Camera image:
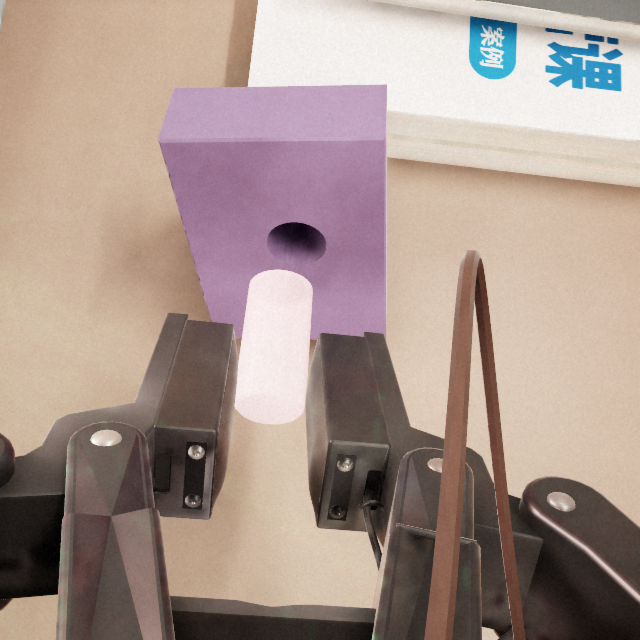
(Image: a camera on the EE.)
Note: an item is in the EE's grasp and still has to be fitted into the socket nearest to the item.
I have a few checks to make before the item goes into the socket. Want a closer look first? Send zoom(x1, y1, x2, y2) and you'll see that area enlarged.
zoom(170, 100, 530, 460)
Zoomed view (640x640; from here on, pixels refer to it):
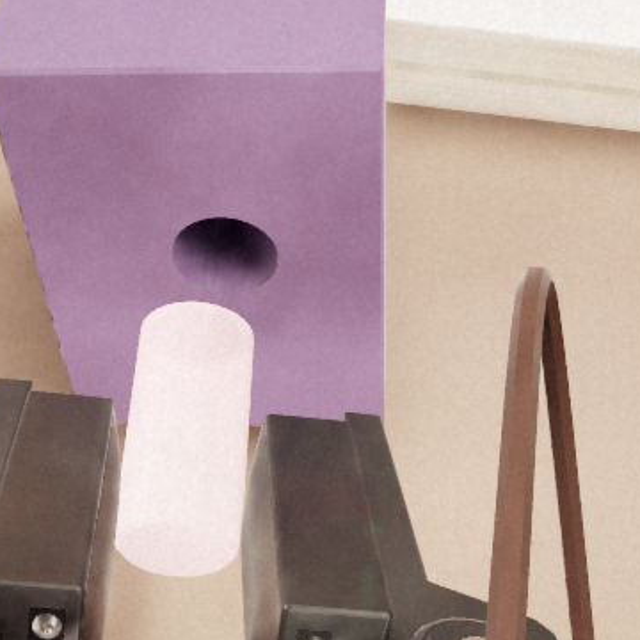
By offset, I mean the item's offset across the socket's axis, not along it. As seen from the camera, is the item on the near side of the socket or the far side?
near
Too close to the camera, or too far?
Too close.
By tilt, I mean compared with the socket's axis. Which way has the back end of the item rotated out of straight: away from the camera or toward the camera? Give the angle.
Away from the camera, 5.3°
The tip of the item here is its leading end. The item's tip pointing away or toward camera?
toward
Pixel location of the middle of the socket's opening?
(225,256)
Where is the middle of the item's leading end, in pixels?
(197,335)
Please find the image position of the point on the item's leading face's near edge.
(201,302)
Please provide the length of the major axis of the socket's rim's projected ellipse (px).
107
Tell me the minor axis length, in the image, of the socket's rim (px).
74
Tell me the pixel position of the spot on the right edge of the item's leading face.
(253,341)
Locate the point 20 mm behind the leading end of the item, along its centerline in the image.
(184,463)
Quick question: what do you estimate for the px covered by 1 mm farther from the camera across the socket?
4.6
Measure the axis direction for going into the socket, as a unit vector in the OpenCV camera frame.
[0.07, -0.78, 0.62]
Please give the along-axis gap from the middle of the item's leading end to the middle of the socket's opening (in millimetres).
24.7
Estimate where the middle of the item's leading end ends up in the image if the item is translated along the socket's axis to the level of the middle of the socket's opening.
(214,209)
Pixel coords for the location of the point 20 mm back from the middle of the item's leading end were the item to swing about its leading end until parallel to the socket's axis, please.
(180,454)
